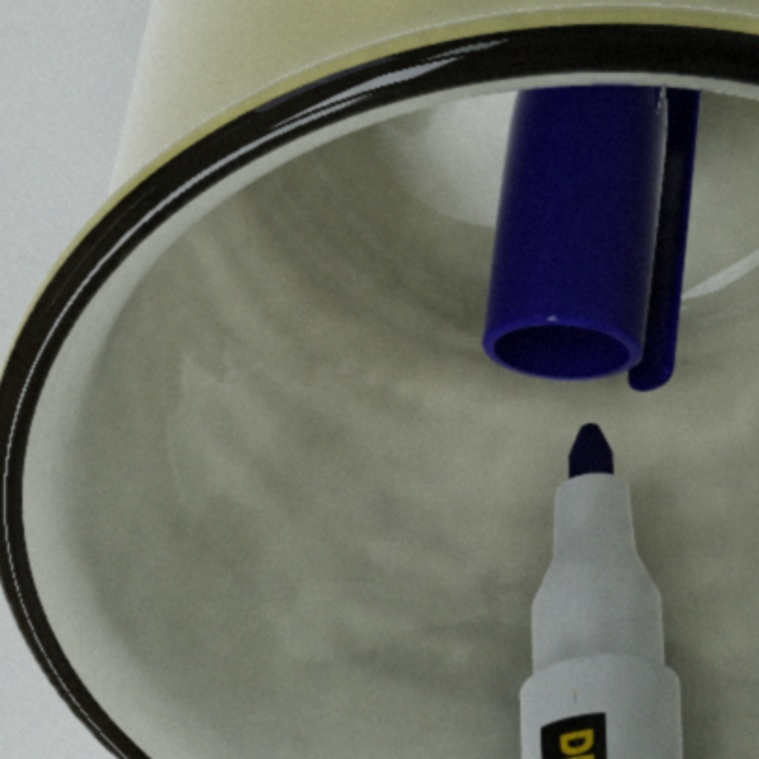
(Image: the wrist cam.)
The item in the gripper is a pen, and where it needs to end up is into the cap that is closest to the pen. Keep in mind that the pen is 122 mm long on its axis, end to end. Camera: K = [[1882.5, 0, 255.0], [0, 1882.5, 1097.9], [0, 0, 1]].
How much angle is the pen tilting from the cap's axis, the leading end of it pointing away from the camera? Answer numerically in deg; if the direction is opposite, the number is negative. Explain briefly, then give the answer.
If it were straight, the pen would be seen about 71° from end-on
It's seen about 58° from end-on
Its tail end leans 71 - 58 = 13° nearer to the camera, so its leading end points further from the camera
=> 13
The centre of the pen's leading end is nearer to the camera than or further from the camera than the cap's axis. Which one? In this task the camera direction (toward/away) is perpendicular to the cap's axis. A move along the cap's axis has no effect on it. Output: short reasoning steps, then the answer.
Leading end at (589, 424), cap at (561, 351)
Gap along the axis ≈ 5.3 mm
Pushed straight in, it lands at (595, 371)
Its miss has a component of 17.3 px further from the camera
Scale that way ≈ 3.8 px/mm
Offset = 17.3 / 3.8 = 4.6 mm
=> Further
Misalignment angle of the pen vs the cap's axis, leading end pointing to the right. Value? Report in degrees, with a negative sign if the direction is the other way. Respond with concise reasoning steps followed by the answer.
Leading end at (589, 424)
30 mm back along its center line: (599, 704)
If it were straight, that would be at (553, 724)
The difference has a component of 41.9 px to the right
At about 10.28 px/mm, that's 41.9 / 10.28 = 4.1 mm
Its tail end leans asin(4.1 / 30) = 8° that way, so its leading end points to the left
=> -8
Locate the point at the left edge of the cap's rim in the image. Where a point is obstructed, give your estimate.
(493, 347)
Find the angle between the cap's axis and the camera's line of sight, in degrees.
69°
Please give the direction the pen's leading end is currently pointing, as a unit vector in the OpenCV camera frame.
[0.01, -0.98, 0.22]
